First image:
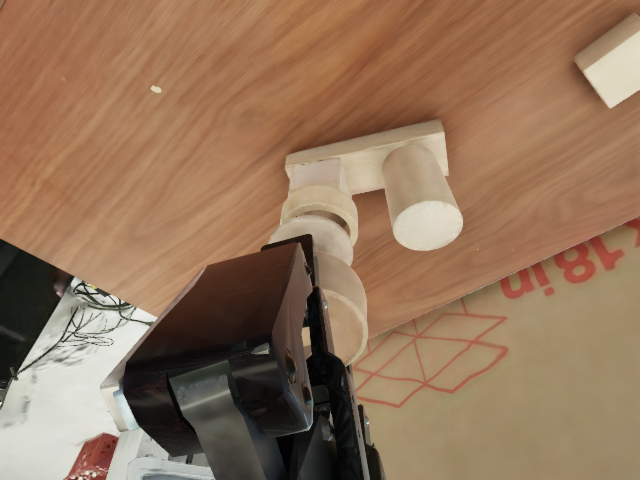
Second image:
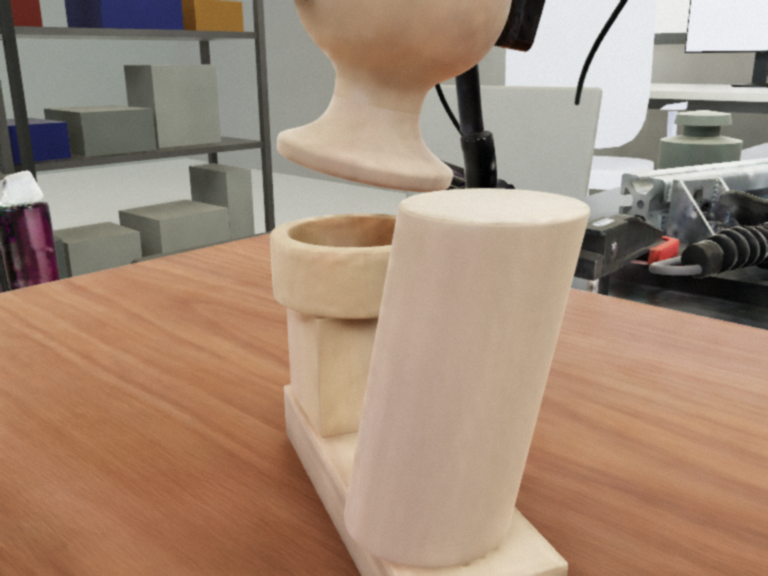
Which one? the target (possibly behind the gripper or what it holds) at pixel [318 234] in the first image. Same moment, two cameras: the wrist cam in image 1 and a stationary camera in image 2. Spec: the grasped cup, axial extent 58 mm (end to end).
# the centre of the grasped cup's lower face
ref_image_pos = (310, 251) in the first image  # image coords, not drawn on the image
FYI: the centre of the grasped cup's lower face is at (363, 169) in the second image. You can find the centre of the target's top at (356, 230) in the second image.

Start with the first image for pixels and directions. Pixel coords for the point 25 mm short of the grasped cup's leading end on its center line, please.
(309, 282)
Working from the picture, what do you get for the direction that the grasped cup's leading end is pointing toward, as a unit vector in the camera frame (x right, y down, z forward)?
[0.00, -0.54, 0.84]
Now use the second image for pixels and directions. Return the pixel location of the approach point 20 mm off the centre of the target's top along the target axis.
(355, 144)
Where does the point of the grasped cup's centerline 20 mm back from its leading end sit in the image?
(381, 82)
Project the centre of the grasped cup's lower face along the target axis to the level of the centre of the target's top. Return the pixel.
(364, 226)
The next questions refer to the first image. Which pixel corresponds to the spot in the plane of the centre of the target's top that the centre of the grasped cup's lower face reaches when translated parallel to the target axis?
(311, 231)
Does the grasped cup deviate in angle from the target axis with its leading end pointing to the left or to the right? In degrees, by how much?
1° left
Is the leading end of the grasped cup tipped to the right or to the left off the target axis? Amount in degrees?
1° left
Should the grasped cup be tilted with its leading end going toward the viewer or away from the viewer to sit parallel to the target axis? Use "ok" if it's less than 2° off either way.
Toward
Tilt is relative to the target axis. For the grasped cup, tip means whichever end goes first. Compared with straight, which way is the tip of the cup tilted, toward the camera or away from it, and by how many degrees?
Away from the camera, 13°
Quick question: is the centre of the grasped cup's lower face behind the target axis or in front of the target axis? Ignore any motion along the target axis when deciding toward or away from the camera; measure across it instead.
In front
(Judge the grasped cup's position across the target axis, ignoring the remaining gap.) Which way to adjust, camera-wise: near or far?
Far.
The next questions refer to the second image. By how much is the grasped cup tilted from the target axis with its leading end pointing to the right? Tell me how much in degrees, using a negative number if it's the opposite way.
-13
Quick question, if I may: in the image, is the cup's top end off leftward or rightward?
It is off 13° rightward.
